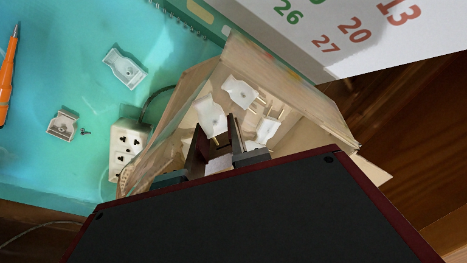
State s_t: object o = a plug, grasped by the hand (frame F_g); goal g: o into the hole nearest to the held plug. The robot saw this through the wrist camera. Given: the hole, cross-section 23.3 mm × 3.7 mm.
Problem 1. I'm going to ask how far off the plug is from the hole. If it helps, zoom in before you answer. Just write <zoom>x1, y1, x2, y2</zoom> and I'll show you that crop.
<zoom>160, 70, 260, 170</zoom>
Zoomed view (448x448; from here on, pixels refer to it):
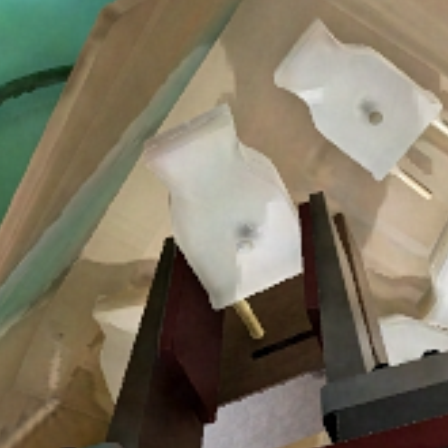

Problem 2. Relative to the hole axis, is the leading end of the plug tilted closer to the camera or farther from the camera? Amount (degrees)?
farther, 9 deg

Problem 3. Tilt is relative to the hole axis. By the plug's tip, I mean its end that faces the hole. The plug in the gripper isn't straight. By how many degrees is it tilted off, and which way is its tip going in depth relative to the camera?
9°, tip away from the camera

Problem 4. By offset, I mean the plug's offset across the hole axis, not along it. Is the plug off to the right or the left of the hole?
It's off to the right.

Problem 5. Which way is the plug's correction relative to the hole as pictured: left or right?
Left

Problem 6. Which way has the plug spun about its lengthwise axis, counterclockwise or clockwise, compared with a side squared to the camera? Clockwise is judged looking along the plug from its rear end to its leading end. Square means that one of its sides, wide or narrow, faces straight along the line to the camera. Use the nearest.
clockwise

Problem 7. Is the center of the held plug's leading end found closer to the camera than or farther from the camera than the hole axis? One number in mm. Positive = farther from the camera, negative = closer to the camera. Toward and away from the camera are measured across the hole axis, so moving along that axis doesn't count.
+6.9

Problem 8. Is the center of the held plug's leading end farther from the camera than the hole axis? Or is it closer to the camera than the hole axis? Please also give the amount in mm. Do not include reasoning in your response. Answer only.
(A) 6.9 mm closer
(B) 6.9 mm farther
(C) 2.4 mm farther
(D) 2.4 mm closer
B

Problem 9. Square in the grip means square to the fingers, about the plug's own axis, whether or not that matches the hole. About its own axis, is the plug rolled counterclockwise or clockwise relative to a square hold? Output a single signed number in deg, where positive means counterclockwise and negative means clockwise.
+8

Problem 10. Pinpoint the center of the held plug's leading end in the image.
[292, 320]

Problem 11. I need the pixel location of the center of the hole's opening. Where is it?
[292, 340]

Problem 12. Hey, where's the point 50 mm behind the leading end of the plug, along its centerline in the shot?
[205, 170]

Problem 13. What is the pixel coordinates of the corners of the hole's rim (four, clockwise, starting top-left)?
[251, 352], [333, 320], [334, 328], [250, 361]

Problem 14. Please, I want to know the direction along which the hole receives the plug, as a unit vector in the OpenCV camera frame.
[0.37, 0.79, 0.49]

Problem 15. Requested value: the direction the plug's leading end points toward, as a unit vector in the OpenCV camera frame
[0.35, 0.70, 0.62]

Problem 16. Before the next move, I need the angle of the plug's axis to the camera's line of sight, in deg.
50 deg

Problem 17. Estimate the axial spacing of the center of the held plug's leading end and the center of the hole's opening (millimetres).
1.3 mm

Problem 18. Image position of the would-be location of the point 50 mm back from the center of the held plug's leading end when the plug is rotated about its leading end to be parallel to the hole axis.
[205, 154]

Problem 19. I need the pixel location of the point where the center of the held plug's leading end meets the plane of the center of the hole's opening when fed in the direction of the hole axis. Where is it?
[294, 323]
